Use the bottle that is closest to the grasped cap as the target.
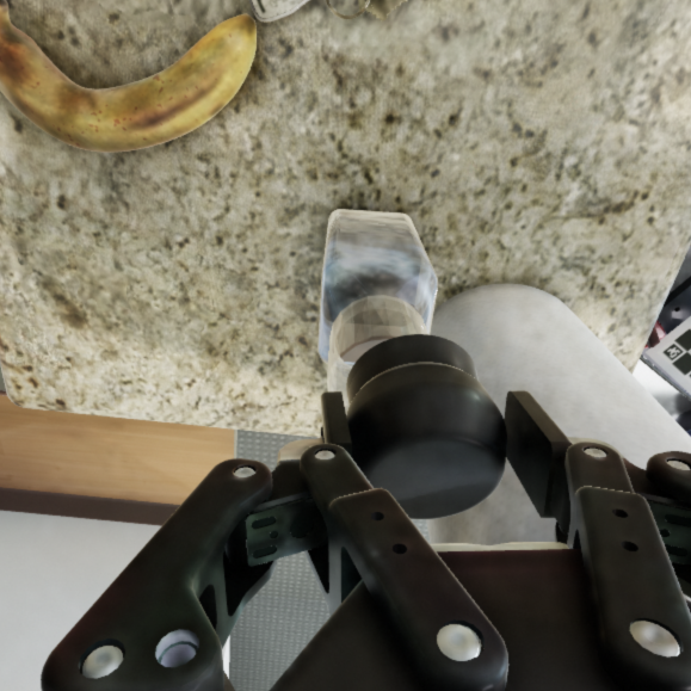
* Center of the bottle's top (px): [384, 388]
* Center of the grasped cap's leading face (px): [411, 384]
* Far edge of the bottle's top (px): [392, 432]
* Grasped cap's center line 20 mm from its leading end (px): [419, 425]
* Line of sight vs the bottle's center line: 34°
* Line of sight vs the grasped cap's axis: 45°
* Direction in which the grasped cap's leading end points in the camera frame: [-0.02, -0.62, 0.79]
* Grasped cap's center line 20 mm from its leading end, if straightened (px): [417, 417]
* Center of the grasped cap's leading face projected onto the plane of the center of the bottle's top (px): [409, 375]
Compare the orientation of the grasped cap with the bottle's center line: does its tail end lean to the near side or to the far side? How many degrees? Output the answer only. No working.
11° to the far side
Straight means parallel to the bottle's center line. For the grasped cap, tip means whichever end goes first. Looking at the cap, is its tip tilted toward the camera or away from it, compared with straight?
toward
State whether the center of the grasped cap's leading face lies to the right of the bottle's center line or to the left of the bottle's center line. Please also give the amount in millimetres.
10.1 mm right
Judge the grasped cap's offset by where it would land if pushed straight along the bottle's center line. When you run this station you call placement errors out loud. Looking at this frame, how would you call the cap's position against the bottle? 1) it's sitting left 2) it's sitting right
2
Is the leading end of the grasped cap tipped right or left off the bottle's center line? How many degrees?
0°
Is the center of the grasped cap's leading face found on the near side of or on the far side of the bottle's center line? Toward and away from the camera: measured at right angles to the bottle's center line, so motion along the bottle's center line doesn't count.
Near side
